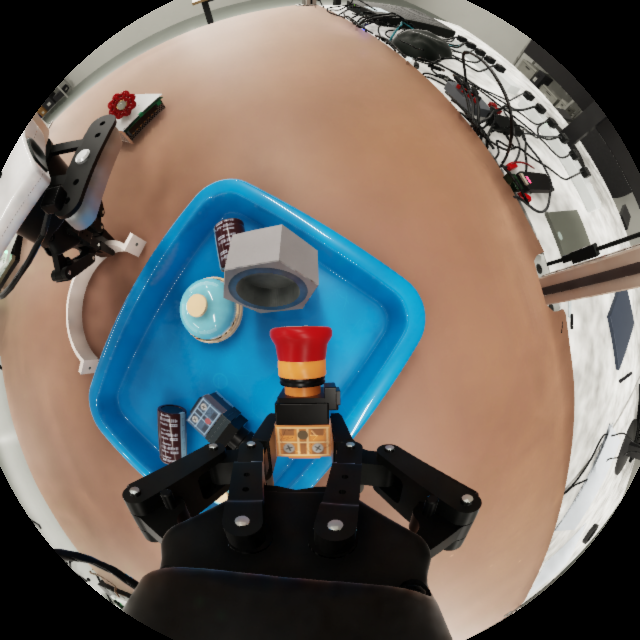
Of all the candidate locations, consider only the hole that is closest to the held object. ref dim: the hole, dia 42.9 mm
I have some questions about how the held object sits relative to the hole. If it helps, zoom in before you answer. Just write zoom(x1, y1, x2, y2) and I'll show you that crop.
zoom(170, 220, 480, 530)
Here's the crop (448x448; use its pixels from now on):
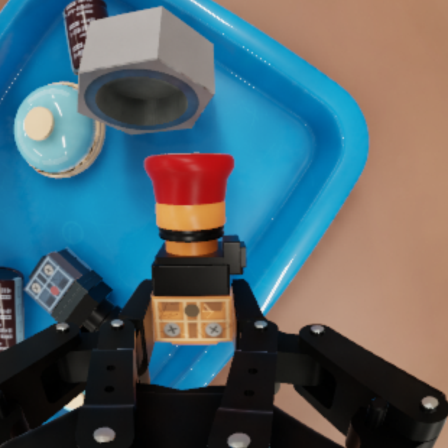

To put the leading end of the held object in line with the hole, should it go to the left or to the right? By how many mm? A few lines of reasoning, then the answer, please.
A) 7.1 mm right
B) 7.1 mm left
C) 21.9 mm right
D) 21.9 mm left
Leading end at x=189, y=153, hole at x=141, y=103
Gap along the axis ≈ 25.0 mm
Pushed straight in, it lands at x=189, y=102
Its miss has a component of 48.0 px to the right
Scale that way ≈ 2.19 px/mm
Offset = 48.0 / 2.19 = 21.9 mm
So: D

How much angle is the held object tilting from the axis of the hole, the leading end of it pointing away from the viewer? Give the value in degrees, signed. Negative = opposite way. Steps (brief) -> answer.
If it were straight, the held object would be seen about 67° from end-on
It's seen about 89° from end-on
Its tail end leans 89 - 67 = 22° away from the viewer, so its leading end points toward the viewer
So: -22

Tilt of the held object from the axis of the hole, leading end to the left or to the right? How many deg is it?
3° left
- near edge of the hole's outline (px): x=139, y=76
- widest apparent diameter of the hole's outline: 93 px
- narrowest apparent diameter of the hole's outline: 48 px
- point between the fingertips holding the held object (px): x=194, y=300
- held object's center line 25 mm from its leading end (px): x=190, y=212
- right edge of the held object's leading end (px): x=231, y=152
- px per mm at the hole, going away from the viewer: 1.1
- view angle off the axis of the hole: 59°
